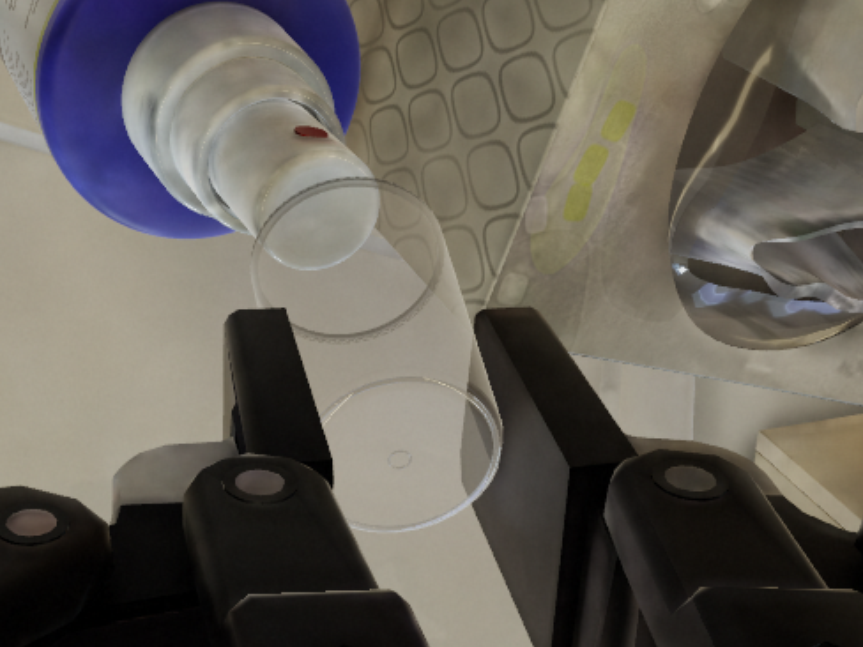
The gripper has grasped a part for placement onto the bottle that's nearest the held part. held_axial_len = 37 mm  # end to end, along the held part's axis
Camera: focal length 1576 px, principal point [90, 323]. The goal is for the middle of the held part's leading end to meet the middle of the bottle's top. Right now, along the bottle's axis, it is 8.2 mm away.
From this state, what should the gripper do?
Swing the part's rear end 10.9° right and 9.1° up in the image, pivoting on its leading end. Move the part 3 mm up in the image. Then guide it straight on.
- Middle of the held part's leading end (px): [347, 261]
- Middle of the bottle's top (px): [320, 213]
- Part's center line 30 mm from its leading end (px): [388, 417]
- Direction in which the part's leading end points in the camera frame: [-0.01, -0.57, 0.82]
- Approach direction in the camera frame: [-0.20, -0.42, 0.88]
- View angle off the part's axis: 33.7°
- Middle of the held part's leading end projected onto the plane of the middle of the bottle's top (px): [324, 235]
